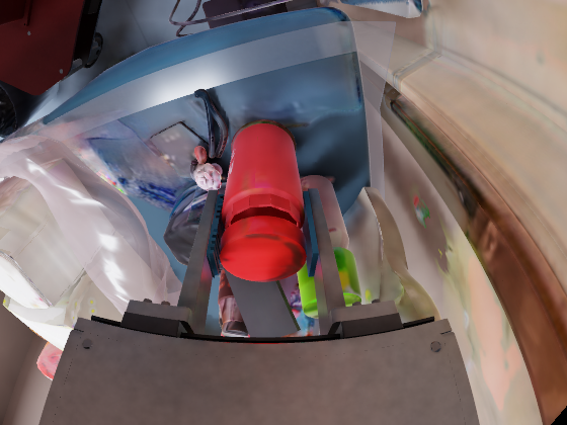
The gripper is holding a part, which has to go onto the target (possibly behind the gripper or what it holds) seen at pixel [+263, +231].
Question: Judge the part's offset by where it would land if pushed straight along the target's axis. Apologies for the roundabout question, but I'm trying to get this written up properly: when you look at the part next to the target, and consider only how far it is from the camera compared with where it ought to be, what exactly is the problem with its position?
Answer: It's too far from the camera

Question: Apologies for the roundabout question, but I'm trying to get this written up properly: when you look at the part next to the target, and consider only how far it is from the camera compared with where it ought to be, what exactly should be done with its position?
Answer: Move it closer to the camera

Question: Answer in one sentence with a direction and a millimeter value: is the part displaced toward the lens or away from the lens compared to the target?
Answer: It is displaced 9.4 mm away from the lens.
